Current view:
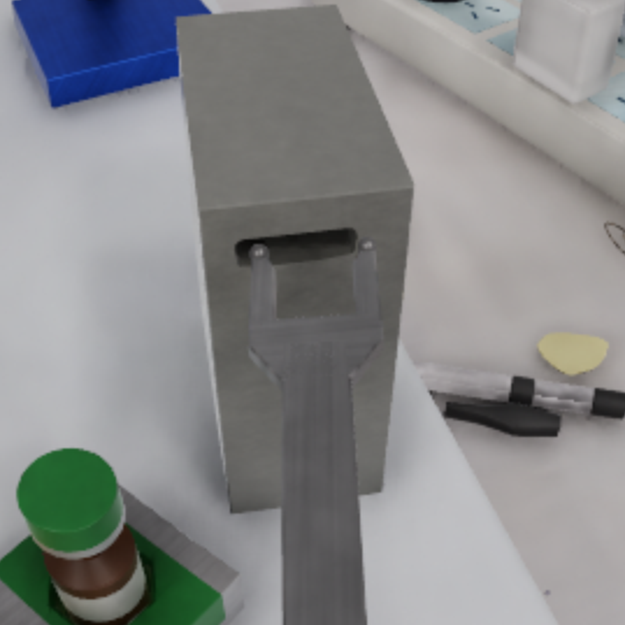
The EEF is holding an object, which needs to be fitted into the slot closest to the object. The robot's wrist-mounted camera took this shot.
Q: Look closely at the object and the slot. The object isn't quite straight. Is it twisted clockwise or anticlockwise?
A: anticlockwise
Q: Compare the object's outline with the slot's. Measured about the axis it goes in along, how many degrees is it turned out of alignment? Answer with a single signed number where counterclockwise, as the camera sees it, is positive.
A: +5 degrees
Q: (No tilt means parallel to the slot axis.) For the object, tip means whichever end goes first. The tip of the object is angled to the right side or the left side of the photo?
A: It is angled to the right side.
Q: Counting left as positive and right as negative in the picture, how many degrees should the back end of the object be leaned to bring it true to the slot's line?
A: -9°
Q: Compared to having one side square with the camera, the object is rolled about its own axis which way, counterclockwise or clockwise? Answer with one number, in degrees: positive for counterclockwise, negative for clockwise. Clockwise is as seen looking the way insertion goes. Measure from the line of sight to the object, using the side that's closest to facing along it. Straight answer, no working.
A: 3
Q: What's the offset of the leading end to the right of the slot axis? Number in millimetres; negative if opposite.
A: 2
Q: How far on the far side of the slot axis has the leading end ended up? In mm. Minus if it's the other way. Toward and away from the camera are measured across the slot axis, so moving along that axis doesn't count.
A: -10
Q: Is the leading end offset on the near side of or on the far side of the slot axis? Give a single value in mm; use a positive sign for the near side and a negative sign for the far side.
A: 10
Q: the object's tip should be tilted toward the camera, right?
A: yes
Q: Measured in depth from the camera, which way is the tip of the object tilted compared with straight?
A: Away from the camera
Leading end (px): (313, 245)
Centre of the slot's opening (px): (296, 248)
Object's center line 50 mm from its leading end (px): (323, 583)
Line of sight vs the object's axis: 42°
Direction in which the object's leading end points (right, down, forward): [-0.04, -0.60, 0.80]
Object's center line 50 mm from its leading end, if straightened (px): (405, 574)
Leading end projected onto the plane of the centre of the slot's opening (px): (299, 192)
